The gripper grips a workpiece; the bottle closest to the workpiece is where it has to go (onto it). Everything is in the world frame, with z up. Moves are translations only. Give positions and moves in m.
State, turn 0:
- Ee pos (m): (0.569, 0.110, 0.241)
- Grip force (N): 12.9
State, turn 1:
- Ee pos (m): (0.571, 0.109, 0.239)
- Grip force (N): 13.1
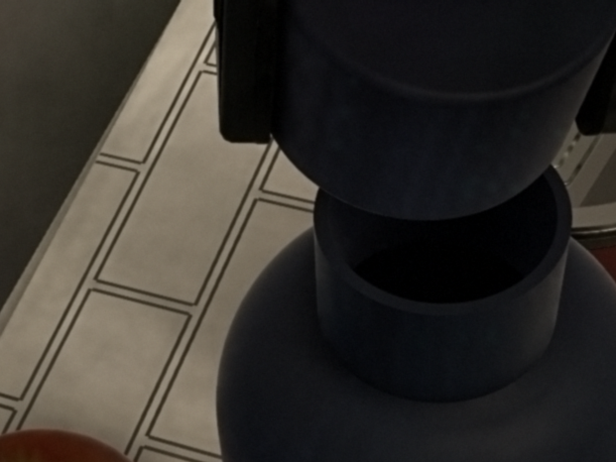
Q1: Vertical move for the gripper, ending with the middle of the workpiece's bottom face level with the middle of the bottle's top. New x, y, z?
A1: (0.571, 0.109, 0.218)
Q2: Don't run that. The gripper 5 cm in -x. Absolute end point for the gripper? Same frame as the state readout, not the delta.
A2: (0.521, 0.109, 0.239)
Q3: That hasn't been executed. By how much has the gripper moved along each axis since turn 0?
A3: (0.002, -0.001, -0.002)
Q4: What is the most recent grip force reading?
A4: 13.1 N
